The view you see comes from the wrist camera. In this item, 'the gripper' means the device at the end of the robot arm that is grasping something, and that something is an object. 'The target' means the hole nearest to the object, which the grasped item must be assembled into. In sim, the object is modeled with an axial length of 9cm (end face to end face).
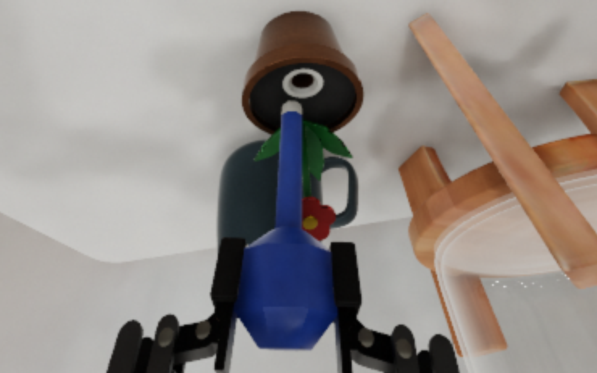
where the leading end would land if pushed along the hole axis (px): [291, 84]
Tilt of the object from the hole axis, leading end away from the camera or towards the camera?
towards
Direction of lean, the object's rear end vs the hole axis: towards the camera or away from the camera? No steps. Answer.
away
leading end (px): [292, 105]
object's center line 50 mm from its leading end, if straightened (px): [297, 205]
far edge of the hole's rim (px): [303, 93]
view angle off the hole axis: 45 deg
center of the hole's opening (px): [302, 83]
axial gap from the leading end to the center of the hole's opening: 14.7 mm
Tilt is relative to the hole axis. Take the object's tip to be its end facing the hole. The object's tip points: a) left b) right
b
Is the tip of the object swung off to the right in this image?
Yes.
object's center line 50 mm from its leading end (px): [289, 209]
